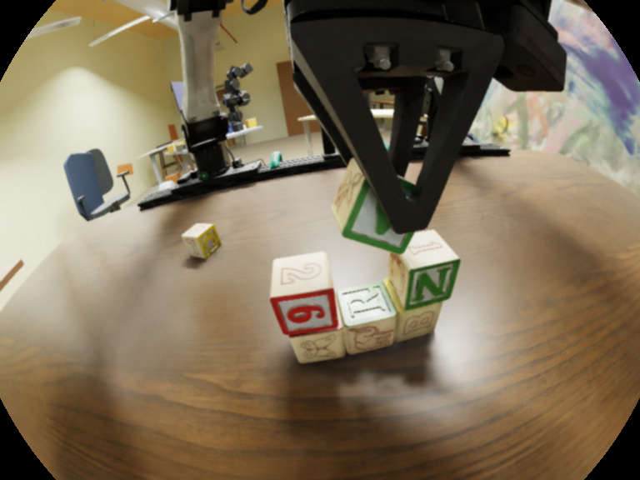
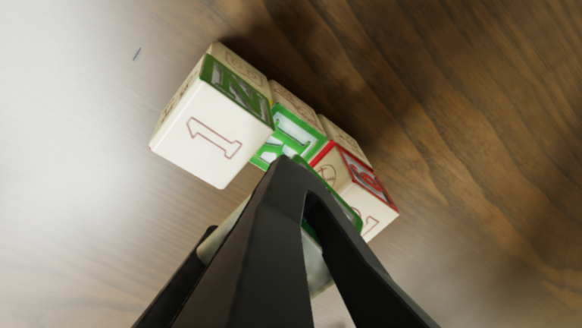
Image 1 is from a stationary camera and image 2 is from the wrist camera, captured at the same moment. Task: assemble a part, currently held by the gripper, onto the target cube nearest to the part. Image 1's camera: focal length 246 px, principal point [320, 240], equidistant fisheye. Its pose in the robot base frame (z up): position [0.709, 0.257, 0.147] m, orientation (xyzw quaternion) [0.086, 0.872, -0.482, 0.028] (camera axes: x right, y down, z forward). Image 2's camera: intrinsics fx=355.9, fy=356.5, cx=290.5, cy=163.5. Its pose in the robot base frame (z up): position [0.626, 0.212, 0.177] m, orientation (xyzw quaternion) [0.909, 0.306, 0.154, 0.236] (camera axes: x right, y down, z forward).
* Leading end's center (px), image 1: [363, 232]
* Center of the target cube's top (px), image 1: [365, 301]
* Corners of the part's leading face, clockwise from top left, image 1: [329, 212], [380, 229], [402, 256], [340, 237]
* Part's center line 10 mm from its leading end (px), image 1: [372, 212]
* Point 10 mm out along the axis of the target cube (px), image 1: [365, 289]
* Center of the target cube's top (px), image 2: [282, 146]
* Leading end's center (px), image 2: [299, 214]
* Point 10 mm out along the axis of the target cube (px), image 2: [285, 157]
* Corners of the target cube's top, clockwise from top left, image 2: [276, 100], [330, 138], [287, 185], [233, 153]
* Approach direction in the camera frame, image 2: [-0.14, -0.52, 0.84]
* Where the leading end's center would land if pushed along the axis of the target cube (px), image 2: [282, 145]
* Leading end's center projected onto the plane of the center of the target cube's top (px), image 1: [365, 302]
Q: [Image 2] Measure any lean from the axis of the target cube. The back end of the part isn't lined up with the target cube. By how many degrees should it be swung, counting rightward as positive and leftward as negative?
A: +22°
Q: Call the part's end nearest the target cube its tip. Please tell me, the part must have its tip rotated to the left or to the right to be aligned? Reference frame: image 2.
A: To the left.
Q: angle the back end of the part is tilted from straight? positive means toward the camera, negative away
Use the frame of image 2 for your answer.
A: +20°
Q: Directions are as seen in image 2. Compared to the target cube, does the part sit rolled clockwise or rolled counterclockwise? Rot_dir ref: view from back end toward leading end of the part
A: Clockwise
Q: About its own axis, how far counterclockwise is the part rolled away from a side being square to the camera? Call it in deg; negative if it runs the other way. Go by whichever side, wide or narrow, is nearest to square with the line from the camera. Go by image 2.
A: -12
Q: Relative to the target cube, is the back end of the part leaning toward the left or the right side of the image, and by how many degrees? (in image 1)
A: Toward the right side, 26 degrees
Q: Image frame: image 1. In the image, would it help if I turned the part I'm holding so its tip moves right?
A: Yes
